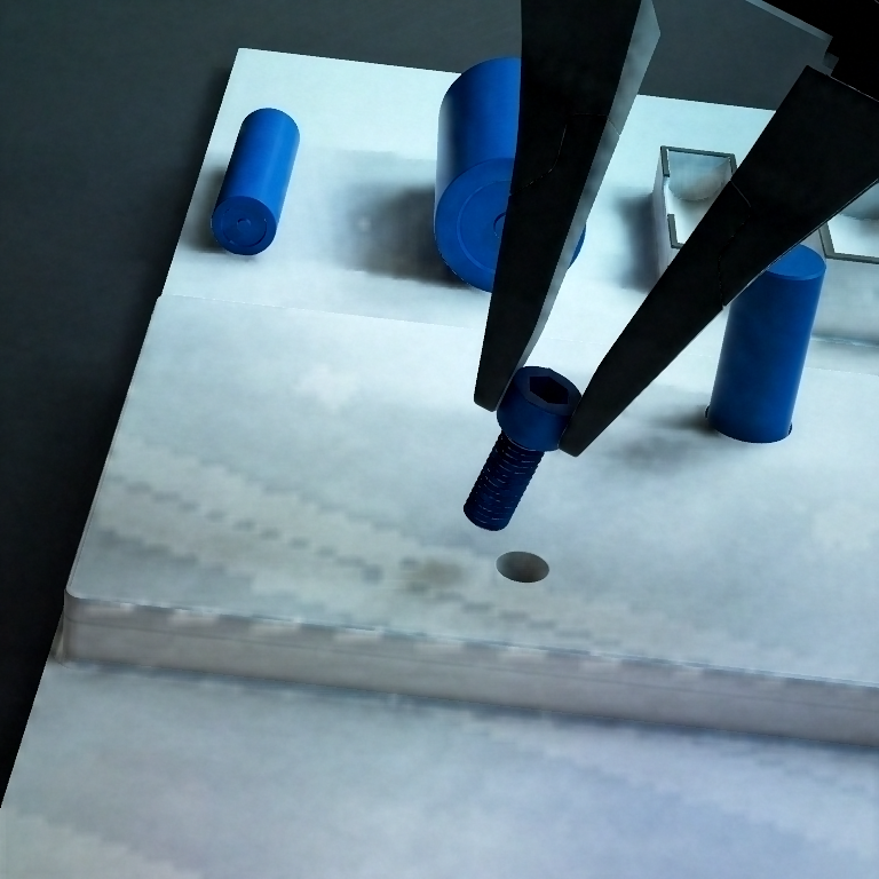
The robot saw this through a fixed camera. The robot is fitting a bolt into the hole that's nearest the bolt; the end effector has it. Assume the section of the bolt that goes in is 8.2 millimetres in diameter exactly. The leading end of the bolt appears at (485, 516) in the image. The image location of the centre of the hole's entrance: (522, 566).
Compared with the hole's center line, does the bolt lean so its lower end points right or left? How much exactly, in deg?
15.3° left
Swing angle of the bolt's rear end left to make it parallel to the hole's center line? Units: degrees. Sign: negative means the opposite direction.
15.3
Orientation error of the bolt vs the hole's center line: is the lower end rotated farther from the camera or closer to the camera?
farther
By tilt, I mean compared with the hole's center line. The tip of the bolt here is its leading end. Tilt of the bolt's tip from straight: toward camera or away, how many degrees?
Away, 3.8°
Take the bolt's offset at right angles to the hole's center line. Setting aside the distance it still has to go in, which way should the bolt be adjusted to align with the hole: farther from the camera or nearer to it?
Nearer
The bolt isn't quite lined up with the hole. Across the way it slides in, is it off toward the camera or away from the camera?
away
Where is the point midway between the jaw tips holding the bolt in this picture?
(533, 432)
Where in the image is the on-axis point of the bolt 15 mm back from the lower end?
(518, 451)
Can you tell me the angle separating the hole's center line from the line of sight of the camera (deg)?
55.4
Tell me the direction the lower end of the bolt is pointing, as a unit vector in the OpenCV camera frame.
[-0.36, 0.74, 0.57]
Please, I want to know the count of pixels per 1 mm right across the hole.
5.8
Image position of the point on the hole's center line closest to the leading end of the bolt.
(528, 528)
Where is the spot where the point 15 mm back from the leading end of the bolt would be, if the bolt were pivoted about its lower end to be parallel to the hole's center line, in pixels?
(495, 442)
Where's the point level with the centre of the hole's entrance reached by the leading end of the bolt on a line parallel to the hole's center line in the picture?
(479, 554)
